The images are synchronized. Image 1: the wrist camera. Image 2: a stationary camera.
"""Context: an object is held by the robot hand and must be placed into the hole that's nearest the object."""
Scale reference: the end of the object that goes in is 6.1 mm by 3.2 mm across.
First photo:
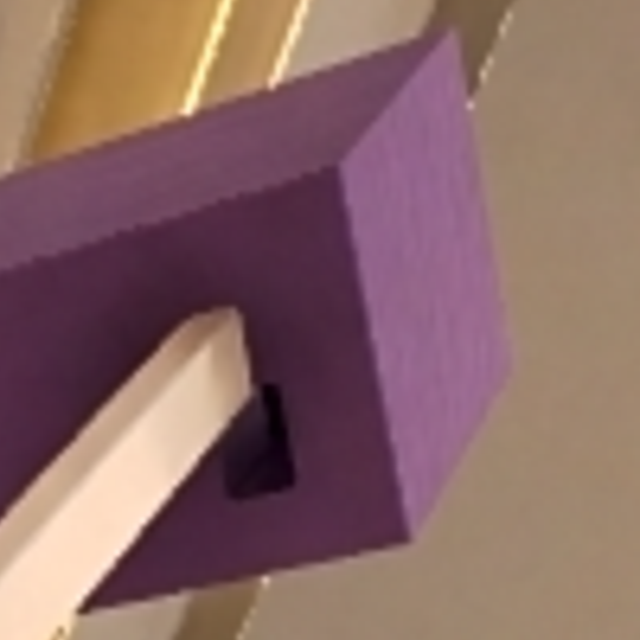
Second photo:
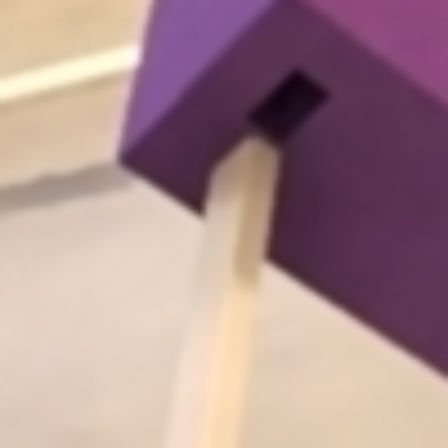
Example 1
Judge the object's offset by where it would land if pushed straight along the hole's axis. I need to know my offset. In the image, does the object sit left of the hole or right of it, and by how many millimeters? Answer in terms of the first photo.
Left of it, 3.7 mm
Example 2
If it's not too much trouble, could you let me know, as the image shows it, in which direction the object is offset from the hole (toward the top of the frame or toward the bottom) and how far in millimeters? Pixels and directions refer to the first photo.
Toward the top of the frame, 5.3 mm
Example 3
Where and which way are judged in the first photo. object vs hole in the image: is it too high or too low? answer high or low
high
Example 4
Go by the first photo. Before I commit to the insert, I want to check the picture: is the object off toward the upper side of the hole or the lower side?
It's off toward the upper side in the picture.
